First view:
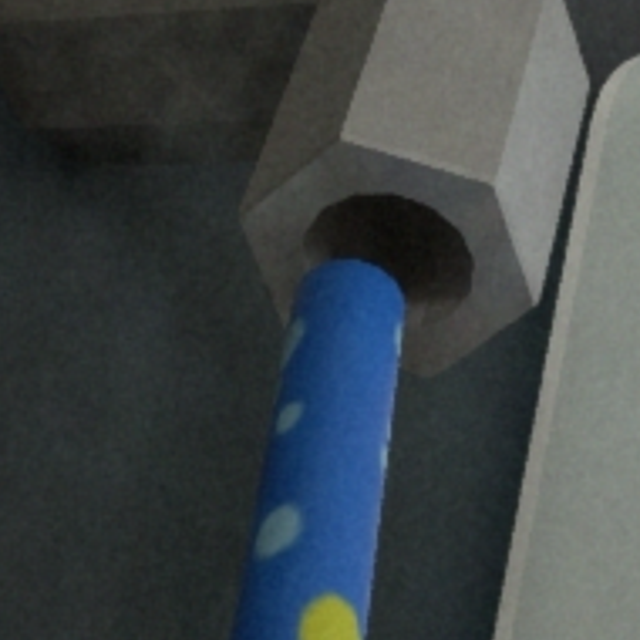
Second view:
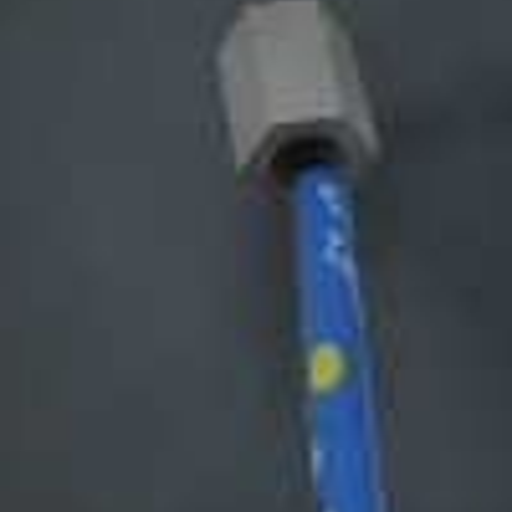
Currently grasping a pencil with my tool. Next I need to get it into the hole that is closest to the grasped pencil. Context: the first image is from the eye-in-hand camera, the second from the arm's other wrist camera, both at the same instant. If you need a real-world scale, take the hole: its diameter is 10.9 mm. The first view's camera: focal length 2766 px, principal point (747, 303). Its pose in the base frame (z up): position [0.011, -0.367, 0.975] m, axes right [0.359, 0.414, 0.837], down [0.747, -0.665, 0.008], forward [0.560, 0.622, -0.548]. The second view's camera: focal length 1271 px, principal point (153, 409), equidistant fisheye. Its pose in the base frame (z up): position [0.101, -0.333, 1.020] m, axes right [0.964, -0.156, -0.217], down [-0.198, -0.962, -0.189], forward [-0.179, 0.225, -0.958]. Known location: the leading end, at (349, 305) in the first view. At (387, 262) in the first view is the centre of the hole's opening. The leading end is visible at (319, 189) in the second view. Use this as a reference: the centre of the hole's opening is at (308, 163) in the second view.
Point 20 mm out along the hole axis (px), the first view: (321, 479)
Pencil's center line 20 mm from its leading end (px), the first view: (319, 497)
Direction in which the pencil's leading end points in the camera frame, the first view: [-0.04, -0.53, 0.84]
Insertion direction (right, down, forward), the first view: [0.09, -0.62, 0.78]
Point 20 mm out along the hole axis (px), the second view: (332, 278)
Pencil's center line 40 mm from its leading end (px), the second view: (340, 413)
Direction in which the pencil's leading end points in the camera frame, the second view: [0.03, -0.75, 0.66]
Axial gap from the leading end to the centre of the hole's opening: 0.3 cm
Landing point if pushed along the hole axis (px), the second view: (316, 174)
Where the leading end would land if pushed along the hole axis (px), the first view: (357, 278)

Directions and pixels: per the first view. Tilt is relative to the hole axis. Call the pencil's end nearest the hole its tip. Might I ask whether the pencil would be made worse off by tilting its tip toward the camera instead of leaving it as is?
No

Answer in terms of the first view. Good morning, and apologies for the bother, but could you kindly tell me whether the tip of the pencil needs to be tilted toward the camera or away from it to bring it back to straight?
Toward

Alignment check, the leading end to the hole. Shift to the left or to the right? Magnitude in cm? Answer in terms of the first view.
Right, 0.1 cm

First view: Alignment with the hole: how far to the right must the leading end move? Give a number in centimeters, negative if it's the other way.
0.1

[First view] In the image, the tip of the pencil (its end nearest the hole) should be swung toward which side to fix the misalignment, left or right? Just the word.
right

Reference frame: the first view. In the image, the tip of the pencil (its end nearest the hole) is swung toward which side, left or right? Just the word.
left
